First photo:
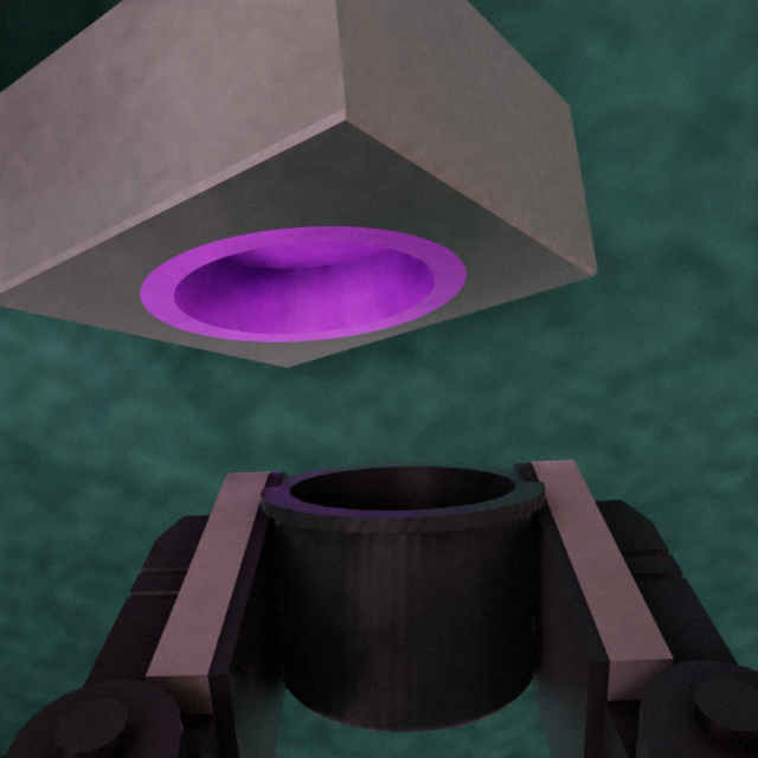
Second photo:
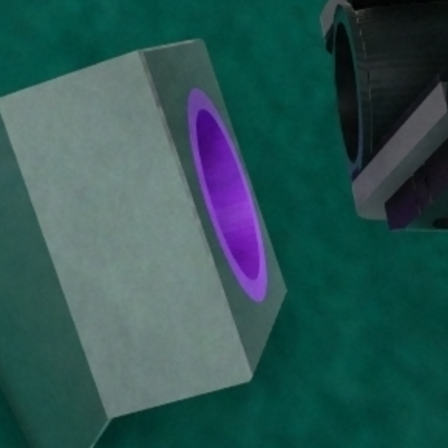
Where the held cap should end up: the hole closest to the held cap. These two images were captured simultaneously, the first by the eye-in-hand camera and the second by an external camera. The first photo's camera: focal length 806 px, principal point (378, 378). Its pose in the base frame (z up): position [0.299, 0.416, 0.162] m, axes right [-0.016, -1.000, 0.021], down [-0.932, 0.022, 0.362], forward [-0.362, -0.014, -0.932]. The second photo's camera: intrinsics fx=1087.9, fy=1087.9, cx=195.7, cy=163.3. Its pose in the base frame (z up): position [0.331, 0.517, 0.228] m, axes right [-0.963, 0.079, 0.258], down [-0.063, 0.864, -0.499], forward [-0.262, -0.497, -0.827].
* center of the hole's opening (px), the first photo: (306, 294)
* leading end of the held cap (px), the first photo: (402, 485)
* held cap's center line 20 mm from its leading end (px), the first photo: (407, 658)
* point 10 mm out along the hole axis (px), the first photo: (312, 370)
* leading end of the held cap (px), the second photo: (346, 92)
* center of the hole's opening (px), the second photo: (229, 193)
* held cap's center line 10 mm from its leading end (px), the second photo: (402, 87)
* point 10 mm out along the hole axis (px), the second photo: (281, 177)
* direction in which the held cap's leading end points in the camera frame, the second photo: [-0.99, 0.10, 0.00]
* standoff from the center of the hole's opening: 25.8 mm
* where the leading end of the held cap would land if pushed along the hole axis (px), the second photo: (210, 136)
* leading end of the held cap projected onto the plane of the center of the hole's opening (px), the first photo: (379, 271)
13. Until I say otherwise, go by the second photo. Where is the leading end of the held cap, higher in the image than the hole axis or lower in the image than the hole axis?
higher
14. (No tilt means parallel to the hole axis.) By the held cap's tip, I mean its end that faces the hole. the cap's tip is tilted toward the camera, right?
yes
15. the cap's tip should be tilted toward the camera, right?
no
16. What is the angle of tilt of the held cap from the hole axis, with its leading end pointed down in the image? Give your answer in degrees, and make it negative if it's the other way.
-11.7
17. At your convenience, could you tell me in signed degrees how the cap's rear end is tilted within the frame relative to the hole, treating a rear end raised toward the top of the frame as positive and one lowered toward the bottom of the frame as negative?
-11.7°
